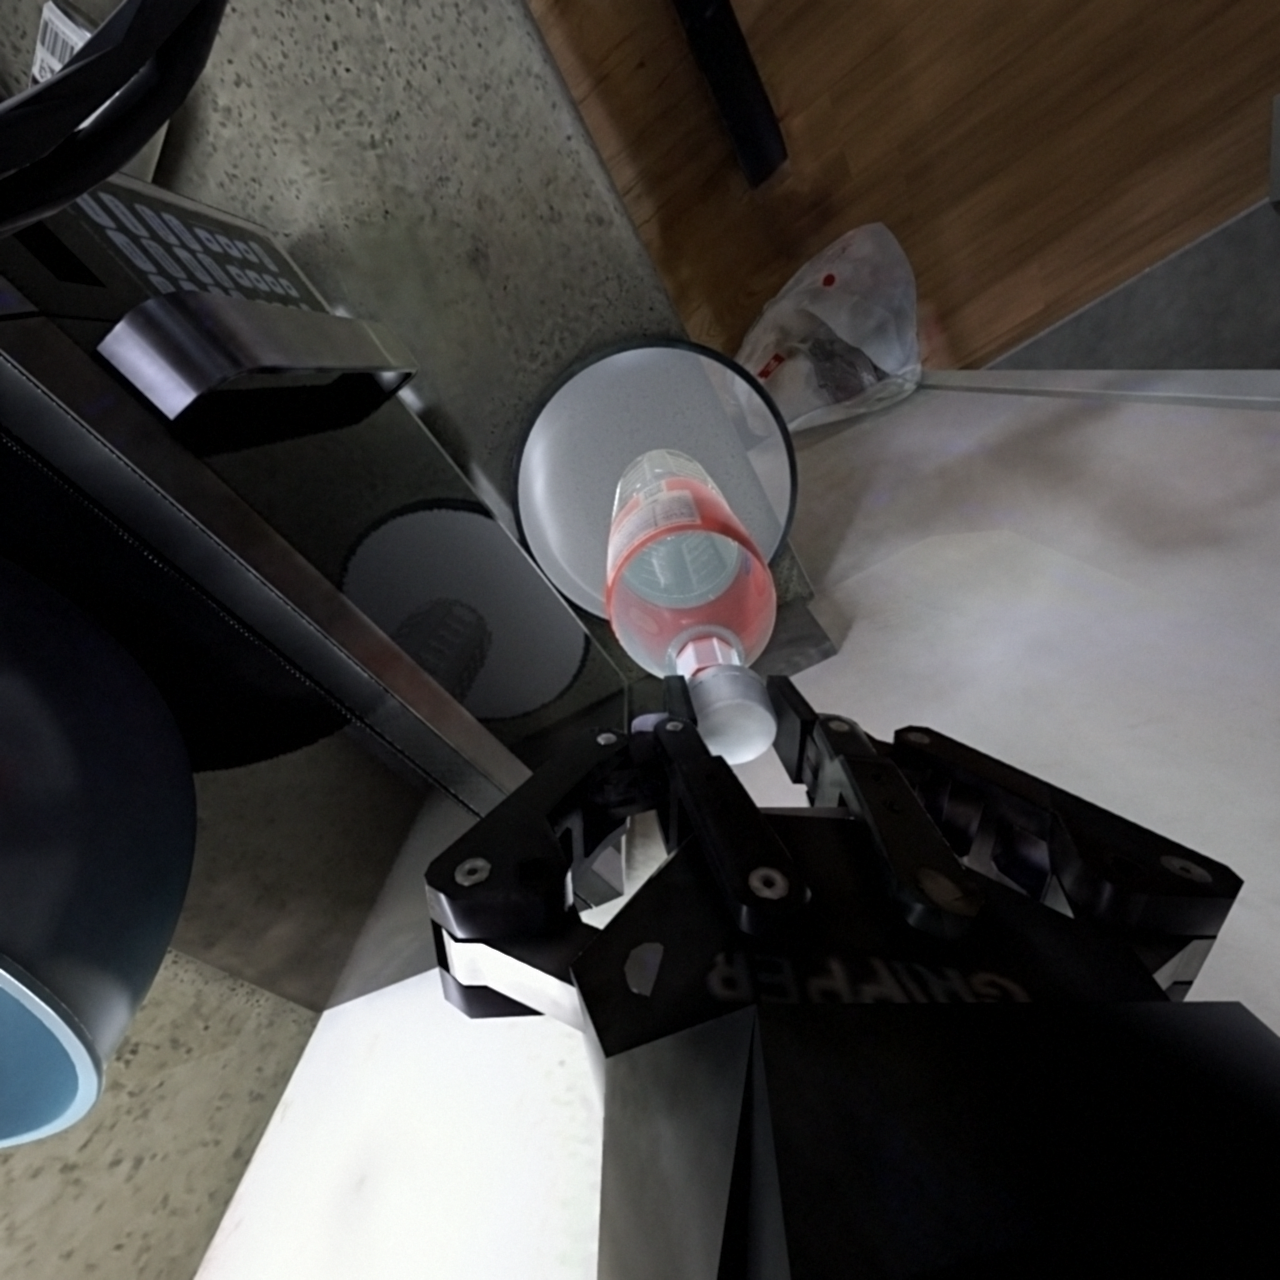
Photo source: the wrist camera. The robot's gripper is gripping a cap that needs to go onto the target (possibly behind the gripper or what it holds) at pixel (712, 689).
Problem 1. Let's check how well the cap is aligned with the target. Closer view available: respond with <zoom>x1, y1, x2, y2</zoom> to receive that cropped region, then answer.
<zoom>650, 600, 800, 750</zoom>
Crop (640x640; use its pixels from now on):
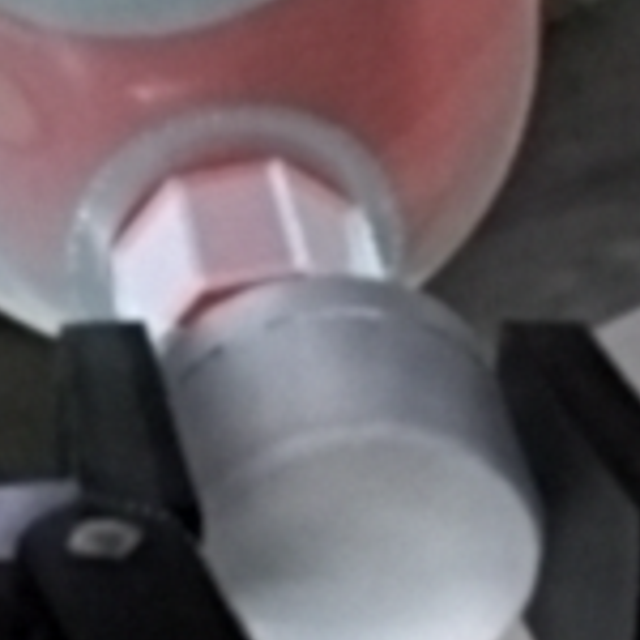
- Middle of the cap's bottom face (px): (313, 414)
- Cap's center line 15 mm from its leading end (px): (346, 534)
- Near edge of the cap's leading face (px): (279, 277)
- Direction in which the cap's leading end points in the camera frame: [-0.02, -0.54, 0.84]
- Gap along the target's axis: 3.5 mm
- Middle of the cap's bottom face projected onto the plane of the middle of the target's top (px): (307, 390)
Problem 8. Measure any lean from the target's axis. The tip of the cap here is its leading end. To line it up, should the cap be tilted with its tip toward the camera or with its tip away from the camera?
Tilt it 3° with its tip away from the camera.
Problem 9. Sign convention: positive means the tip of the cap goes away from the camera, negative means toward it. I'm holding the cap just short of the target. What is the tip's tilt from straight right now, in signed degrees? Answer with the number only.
-3
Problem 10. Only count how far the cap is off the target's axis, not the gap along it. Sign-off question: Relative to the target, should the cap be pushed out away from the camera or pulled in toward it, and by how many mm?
In toward the camera, 2.2 mm
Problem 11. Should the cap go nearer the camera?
Yes
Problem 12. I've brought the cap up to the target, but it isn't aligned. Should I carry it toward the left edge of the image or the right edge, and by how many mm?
The left edge, 3.3 mm
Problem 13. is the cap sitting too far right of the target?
yes
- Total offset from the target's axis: 4.0 mm
